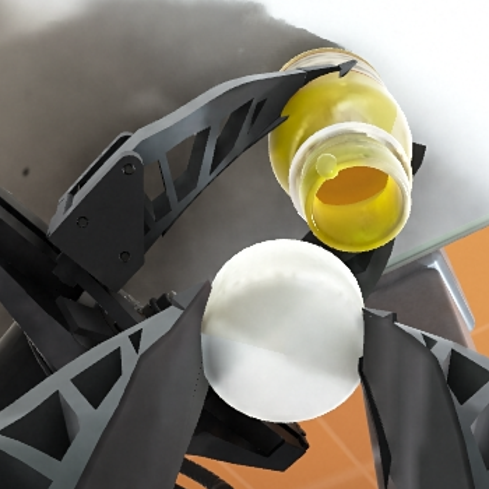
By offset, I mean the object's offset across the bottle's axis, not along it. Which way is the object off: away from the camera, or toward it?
away
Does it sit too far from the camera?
Yes.
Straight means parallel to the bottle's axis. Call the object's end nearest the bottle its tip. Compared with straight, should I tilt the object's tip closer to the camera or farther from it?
Closer to the camera.
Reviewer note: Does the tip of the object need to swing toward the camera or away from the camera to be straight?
The tip needs to swing 13° toward the camera.
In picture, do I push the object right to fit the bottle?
Yes
